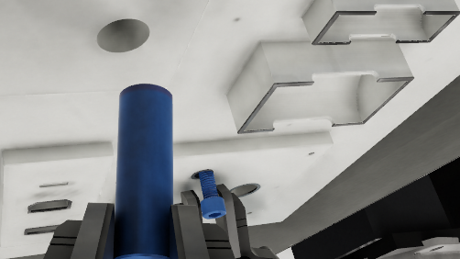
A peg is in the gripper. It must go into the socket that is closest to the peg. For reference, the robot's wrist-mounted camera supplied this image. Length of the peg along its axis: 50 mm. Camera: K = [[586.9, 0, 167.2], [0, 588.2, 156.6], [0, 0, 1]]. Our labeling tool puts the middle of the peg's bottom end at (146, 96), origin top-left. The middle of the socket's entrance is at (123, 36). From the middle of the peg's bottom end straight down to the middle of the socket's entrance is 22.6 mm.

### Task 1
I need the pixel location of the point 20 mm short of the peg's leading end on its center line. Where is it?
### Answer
(144, 157)
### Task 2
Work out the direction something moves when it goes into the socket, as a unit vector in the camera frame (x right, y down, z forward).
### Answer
[-0.22, -0.89, 0.40]
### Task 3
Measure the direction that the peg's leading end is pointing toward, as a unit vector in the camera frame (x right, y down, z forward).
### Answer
[0.00, -0.92, 0.40]
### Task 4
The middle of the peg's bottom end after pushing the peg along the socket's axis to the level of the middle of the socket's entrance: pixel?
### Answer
(131, 35)
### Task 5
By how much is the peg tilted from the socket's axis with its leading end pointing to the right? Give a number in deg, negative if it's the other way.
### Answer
13
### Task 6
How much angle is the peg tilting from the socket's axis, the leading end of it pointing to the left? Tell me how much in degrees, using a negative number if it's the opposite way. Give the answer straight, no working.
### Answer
-13
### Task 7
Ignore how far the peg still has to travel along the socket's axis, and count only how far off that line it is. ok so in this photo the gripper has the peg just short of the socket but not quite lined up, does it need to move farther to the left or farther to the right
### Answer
farther to the left
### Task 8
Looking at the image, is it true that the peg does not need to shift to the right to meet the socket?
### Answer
Yes
